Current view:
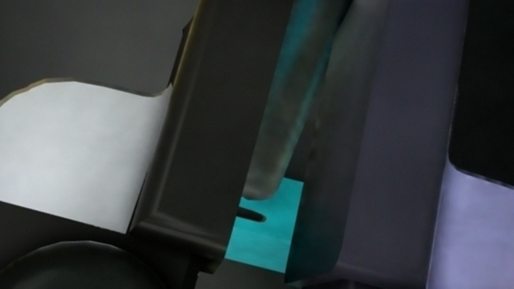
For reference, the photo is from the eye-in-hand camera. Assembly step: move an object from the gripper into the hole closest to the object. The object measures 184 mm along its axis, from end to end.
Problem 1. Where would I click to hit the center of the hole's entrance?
(236, 211)
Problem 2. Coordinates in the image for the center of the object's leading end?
(242, 195)
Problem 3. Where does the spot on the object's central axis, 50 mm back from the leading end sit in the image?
(270, 111)
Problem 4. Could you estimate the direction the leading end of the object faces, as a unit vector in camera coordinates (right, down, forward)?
[-0.12, 0.38, 0.92]
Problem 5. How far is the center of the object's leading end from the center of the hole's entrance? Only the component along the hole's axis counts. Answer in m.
0.018 m
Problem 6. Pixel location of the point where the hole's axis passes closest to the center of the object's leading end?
(242, 186)
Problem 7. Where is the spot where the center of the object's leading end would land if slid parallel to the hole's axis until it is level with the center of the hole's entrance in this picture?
(236, 218)
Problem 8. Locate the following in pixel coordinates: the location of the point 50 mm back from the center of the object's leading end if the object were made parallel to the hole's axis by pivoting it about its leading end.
(268, 89)
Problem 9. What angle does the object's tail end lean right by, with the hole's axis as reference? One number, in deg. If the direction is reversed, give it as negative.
1
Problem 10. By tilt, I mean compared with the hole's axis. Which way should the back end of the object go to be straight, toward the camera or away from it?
Away from the camera, by 5°.
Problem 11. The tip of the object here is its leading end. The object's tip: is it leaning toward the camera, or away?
away
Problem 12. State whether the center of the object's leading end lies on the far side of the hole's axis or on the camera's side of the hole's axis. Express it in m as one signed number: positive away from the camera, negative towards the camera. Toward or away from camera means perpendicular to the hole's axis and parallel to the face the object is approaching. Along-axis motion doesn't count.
-0.002
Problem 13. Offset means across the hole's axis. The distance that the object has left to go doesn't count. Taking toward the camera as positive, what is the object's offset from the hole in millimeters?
2 mm
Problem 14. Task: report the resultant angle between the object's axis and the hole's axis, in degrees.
5°
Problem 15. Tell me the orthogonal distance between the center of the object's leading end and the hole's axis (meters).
0.002 m
